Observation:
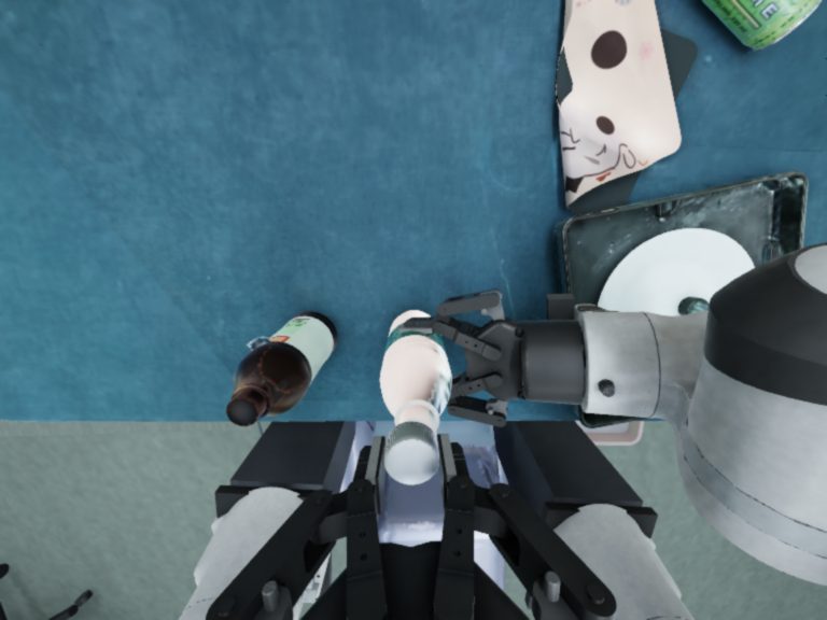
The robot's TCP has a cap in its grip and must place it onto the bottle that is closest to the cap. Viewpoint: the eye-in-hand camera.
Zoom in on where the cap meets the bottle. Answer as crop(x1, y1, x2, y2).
crop(350, 390, 460, 500)
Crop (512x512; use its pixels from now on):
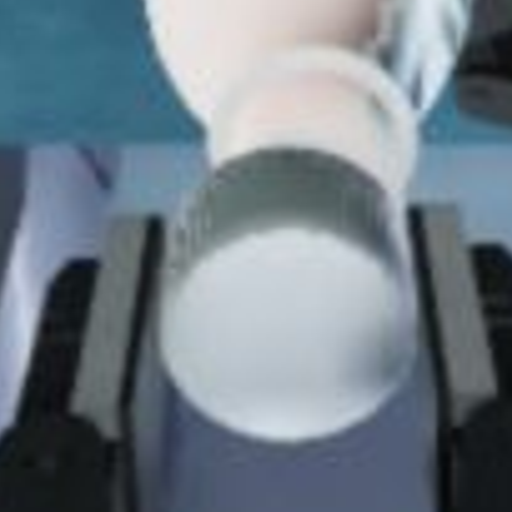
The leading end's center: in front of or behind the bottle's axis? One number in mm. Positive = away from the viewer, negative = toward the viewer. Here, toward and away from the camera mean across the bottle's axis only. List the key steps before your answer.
Leading end at [288, 250], bottle at [315, 204]
Gap along the axis ≈ 10.6 mm
Pushed straight on, it lands at [287, 202]
Its miss has a component of 2.6 px toward the viewer
Scale that way ≈ 6.13 px/mm
Offset = 2.6 / 6.13 = 0.4 mm
=> -0.4
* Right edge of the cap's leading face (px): [407, 247]
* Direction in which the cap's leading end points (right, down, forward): [-0.01, -0.23, 0.97]
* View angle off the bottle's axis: 35 deg
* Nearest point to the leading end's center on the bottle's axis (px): [316, 252]
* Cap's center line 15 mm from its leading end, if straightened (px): [288, 325]
